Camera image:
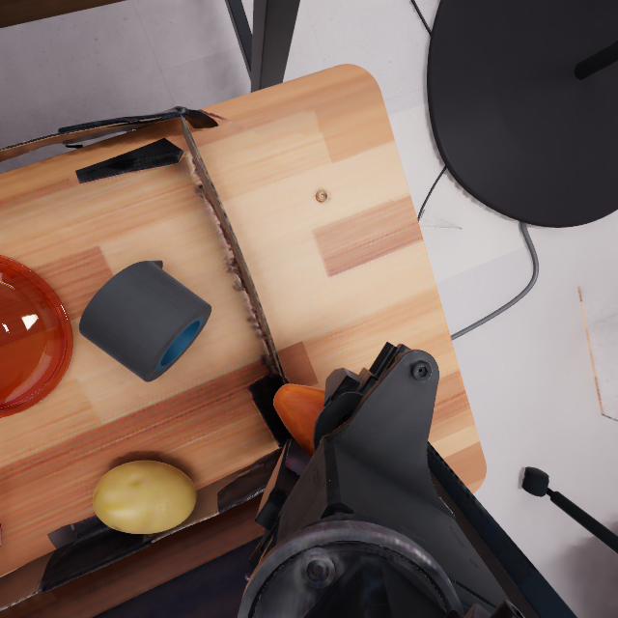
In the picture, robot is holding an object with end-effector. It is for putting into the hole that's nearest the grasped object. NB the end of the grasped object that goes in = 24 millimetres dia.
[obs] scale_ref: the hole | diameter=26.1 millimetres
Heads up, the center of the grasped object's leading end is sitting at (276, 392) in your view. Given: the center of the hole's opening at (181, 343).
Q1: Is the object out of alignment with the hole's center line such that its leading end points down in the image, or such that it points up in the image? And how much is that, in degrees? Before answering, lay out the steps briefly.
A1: Leading end at (276, 392)
20 mm back along its center line: (311, 415)
If it were straight, that would be at (310, 416)
The difference has a component of 1.9 px up in the image
At about 2.17 px/mm, that's 1.9 / 2.17 = 0.9 mm
Its back end leans asin(0.9 / 20) = 3° that way, so its leading end points down in the image
Answer: 3° down
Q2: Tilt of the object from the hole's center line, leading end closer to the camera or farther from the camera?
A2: farther
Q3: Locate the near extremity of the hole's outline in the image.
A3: (175, 339)
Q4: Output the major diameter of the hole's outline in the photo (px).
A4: 58
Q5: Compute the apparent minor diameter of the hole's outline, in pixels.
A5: 12
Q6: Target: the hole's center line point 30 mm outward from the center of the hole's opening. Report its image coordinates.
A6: (232, 381)
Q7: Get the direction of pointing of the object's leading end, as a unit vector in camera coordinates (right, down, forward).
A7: [-0.83, -0.55, 0.02]
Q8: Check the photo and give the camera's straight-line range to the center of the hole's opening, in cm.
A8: 17.0 cm
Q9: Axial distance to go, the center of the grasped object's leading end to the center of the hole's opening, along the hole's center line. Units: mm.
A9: 49.9 mm
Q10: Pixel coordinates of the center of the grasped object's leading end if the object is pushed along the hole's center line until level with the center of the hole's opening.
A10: (192, 329)
